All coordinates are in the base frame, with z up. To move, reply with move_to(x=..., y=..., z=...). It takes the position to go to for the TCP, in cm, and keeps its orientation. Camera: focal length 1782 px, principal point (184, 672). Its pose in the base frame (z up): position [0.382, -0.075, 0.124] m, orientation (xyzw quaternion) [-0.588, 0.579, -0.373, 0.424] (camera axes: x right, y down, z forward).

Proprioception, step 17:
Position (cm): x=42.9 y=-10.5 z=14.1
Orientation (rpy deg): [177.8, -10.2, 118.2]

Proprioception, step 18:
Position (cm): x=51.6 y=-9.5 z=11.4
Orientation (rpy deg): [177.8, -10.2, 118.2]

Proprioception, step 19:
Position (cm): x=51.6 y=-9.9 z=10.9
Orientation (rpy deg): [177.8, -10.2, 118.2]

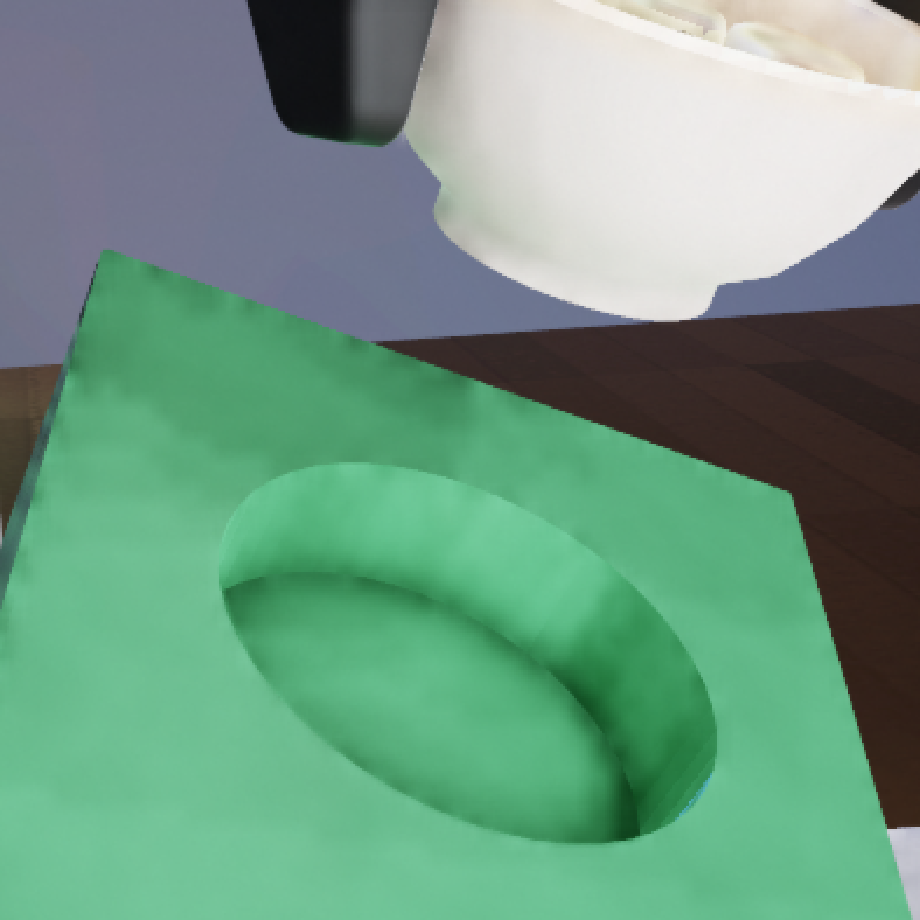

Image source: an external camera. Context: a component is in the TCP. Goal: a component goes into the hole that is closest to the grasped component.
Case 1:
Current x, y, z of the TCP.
x=51.6 y=-9.9 z=10.9
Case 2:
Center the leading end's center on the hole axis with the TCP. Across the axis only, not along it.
move_to(x=50.2, y=-10.1, z=10.3)
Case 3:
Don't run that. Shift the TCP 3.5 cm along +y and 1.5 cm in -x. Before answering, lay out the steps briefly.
Now at x=51.6 y=-9.9 z=10.9
Move by x=-1.5 y=3.5 z=0.0
x: 51.6 - 1.5 = 50.1
y: -9.9 + 3.5 = -6.4
z: 10.9 + 0.0 = 10.9
So: move_to(x=50.1, y=-6.4, z=10.9)
